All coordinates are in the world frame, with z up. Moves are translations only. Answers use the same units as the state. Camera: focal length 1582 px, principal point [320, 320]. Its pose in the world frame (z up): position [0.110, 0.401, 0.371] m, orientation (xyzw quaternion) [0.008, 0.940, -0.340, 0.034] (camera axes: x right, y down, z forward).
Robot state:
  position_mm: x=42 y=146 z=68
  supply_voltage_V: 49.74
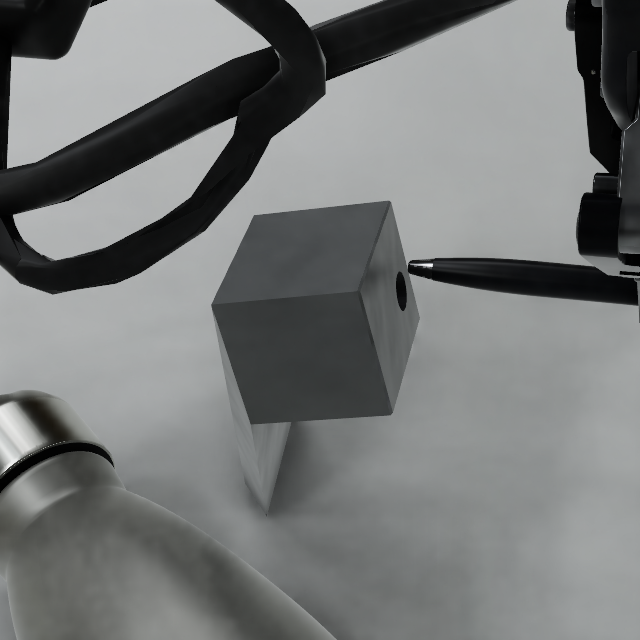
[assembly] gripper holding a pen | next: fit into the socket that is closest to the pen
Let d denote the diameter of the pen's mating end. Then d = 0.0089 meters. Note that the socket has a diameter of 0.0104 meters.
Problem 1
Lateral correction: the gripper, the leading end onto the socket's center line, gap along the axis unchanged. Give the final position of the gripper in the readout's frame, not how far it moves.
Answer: x=41 y=148 z=61
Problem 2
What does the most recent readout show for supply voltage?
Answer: 49.74 V
